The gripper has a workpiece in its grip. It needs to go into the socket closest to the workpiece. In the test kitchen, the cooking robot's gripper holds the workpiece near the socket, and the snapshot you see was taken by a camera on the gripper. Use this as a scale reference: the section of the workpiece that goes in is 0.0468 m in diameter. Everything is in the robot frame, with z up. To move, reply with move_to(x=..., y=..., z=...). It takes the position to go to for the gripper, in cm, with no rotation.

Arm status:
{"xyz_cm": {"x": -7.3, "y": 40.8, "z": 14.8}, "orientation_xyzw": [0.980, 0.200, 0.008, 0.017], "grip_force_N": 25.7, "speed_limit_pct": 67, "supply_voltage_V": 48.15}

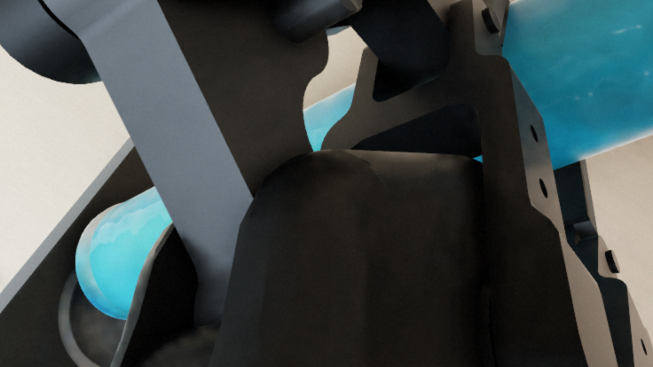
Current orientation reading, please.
[0.980, 0.200, 0.008, 0.017]
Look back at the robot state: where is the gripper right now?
{"x": -7.3, "y": 40.8, "z": 14.8}
